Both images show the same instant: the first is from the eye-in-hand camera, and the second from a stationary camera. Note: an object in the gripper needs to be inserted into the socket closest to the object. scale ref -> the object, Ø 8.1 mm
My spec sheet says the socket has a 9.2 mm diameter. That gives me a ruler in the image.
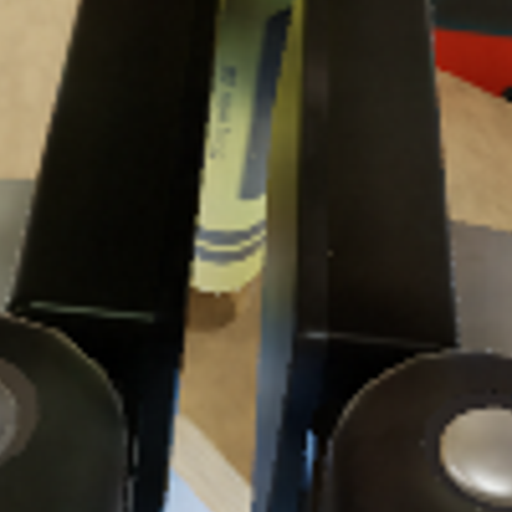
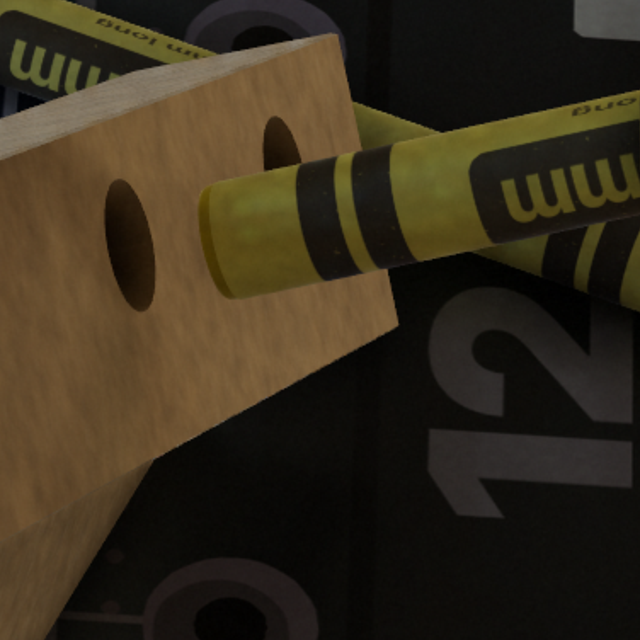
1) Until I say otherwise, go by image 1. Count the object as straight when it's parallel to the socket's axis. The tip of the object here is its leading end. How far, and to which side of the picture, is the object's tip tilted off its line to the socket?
4° to the right
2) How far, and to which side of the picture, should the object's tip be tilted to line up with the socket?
4° to the left
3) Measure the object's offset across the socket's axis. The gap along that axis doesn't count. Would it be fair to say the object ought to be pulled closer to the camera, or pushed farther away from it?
pulled
